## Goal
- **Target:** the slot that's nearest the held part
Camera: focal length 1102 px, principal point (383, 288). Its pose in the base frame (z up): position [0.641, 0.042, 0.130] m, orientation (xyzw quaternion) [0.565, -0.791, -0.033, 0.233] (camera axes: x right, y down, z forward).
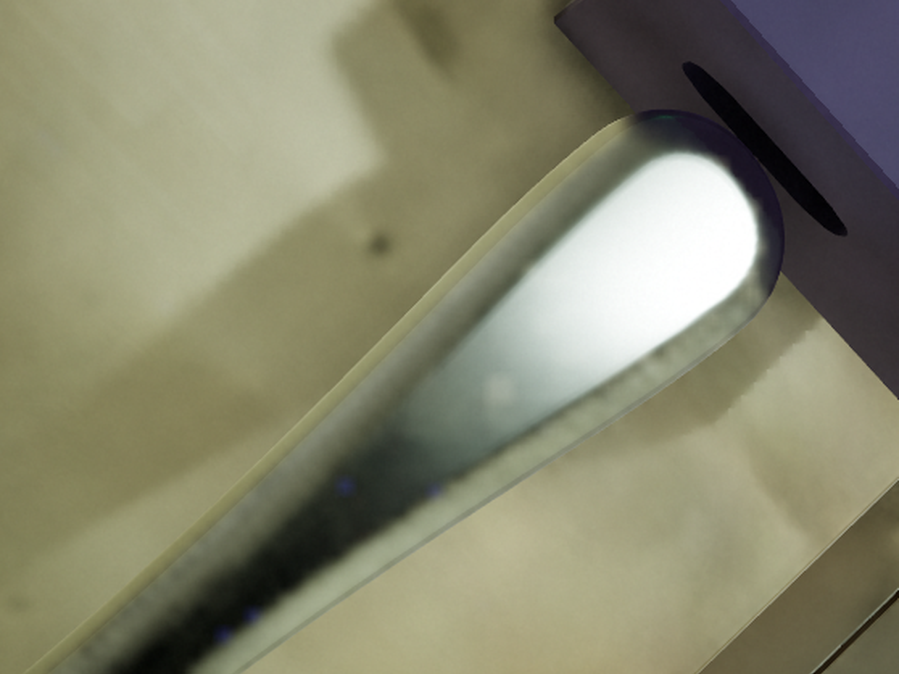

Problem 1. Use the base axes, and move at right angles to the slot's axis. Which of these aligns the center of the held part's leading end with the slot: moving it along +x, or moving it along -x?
-x
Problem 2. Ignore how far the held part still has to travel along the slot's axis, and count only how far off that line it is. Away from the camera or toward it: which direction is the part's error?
Toward the camera.
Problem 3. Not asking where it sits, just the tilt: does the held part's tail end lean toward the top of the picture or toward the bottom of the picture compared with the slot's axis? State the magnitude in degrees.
up, 5°
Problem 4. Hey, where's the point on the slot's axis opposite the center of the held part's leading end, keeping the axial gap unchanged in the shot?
(744, 170)
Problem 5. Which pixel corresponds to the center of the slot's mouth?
(764, 150)
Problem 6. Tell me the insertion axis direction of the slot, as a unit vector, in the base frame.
[0.42, -0.91, 0.00]
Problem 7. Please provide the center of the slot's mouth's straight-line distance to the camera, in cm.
12.7 cm
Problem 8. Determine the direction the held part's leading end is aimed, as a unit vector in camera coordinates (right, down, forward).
[0.77, -0.60, 0.20]
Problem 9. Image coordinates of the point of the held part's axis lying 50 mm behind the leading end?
(383, 466)
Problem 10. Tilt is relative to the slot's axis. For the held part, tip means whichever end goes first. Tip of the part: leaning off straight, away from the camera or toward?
Away
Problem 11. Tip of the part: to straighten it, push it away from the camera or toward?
Toward
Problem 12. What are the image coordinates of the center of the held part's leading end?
(753, 162)
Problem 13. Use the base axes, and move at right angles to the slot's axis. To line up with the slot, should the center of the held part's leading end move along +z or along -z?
-z
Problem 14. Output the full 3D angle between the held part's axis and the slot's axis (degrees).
12°
